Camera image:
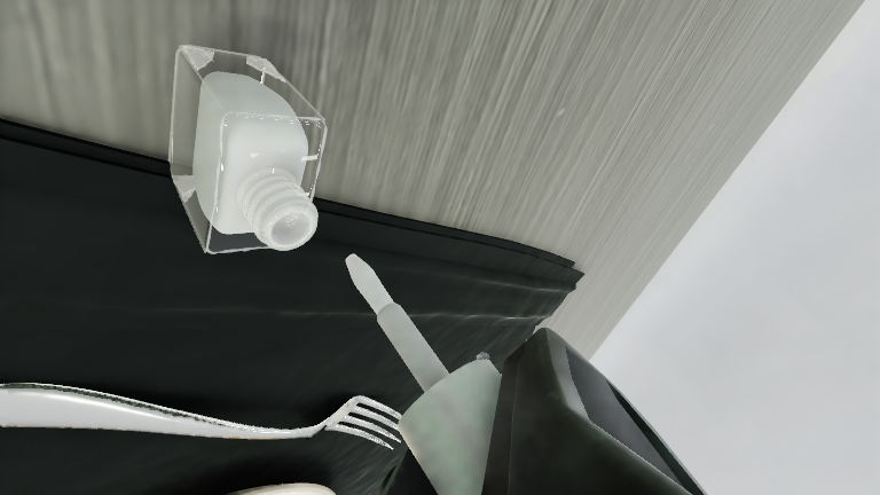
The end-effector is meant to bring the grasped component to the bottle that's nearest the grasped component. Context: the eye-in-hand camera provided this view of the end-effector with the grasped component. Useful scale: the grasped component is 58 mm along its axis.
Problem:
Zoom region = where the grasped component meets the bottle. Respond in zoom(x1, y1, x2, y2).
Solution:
zoom(190, 80, 540, 430)
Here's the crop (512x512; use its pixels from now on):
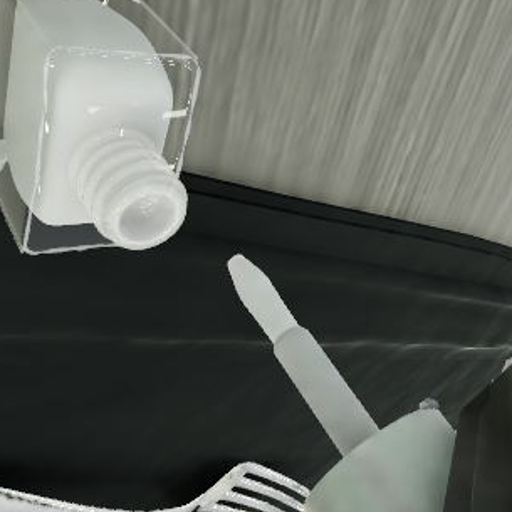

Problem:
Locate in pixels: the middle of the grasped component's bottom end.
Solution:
(235,261)

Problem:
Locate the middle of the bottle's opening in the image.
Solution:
(149,219)

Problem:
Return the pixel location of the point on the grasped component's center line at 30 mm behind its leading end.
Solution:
(390,485)

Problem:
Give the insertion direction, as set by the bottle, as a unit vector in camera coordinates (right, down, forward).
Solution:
[-0.57, -0.62, 0.54]

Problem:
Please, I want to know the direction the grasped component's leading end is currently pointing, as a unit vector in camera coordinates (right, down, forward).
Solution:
[-0.57, -0.69, 0.44]

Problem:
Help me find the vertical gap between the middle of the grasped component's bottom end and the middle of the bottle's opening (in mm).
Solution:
14.5 mm

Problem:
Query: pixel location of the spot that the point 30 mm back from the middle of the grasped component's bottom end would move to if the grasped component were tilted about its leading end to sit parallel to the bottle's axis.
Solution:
(391,473)

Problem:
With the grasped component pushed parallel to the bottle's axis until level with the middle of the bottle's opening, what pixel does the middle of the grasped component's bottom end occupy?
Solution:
(181,187)

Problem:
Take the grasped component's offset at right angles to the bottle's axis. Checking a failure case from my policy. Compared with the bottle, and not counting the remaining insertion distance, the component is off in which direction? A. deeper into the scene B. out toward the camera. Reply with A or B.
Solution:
B

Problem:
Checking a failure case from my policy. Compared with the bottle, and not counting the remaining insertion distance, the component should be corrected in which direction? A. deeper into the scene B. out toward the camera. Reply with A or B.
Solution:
A

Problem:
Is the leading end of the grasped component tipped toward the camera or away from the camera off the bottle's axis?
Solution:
Toward

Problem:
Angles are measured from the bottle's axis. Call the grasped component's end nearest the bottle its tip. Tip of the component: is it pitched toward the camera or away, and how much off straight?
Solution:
Toward, 6°
